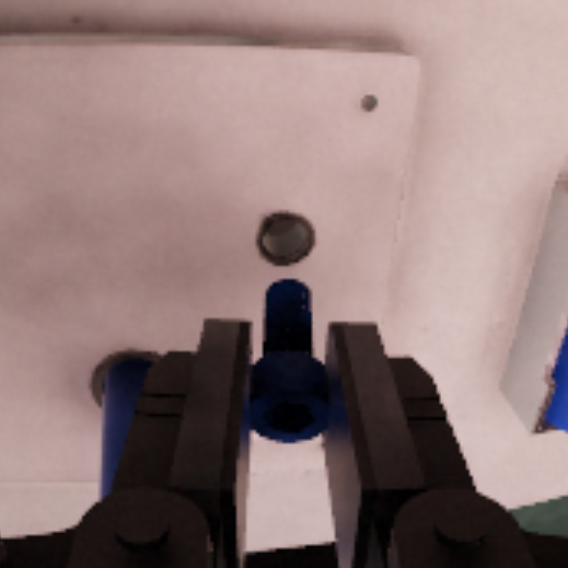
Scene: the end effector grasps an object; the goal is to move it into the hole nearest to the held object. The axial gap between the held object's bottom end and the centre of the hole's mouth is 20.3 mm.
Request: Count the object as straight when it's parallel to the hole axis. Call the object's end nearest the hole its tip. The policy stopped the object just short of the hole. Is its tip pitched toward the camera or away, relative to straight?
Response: Its tip is pitched toward the camera.
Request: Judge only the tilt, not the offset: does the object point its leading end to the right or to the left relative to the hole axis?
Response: Right
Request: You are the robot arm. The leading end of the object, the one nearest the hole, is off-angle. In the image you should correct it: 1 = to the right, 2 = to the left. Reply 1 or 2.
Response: 2
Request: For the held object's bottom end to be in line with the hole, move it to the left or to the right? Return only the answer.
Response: Right
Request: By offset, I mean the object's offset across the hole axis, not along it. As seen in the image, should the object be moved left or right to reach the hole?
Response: Right
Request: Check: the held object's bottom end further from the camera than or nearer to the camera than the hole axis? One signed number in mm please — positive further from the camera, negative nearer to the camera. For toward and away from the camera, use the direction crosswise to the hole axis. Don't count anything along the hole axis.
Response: -0.7
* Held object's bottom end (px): (287, 294)
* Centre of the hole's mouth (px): (284, 239)
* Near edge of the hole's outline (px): (278, 220)
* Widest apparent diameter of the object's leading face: 46 px
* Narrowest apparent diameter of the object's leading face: 35 px
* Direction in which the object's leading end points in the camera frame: [-0.09, -0.51, 0.85]
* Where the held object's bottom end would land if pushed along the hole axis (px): (270, 240)
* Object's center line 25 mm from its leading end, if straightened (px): (319, 386)
